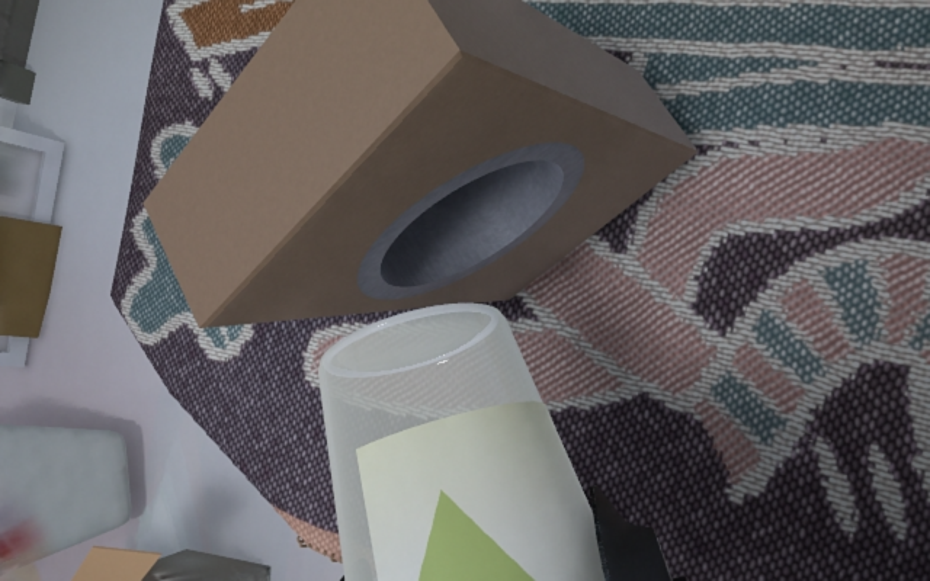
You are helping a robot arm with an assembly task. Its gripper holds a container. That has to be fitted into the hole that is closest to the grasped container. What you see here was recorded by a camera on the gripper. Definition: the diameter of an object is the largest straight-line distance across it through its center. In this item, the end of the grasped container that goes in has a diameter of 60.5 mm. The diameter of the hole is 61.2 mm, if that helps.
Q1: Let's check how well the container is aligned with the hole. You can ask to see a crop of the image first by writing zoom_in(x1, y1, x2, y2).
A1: zoom_in(150, 11, 720, 581)
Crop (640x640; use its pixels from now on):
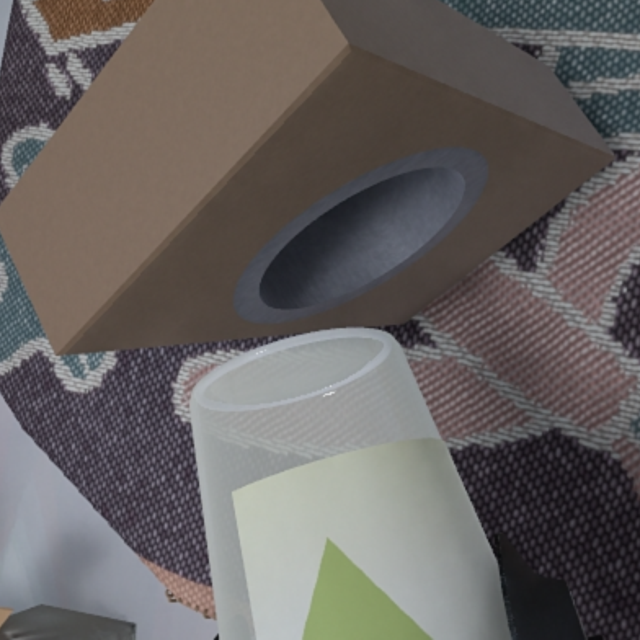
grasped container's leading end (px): (290, 367)
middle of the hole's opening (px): (364, 243)
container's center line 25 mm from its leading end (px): (318, 459)
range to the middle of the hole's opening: 21.5 cm
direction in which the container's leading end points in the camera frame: [-0.30, -0.89, 0.34]
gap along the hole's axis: 18 mm
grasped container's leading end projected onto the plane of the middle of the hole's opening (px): (259, 309)
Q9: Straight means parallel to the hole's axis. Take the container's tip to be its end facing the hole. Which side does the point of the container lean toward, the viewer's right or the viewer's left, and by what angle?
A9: The viewer's right, 11°
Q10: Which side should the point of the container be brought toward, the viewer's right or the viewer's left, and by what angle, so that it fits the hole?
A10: The viewer's left, 11°
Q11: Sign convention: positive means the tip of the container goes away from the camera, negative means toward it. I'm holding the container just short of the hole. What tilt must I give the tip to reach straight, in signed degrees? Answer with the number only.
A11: -3
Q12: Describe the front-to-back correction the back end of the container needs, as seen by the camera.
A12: Leaning away from the camera
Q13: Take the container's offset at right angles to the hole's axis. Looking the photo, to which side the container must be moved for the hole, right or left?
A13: Right
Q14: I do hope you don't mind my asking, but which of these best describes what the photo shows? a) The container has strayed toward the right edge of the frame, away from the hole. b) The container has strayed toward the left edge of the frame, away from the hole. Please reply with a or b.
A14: b
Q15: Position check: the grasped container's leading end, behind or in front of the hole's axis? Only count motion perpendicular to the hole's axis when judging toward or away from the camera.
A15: behind
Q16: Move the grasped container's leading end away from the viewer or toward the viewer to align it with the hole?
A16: toward
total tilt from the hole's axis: 12°
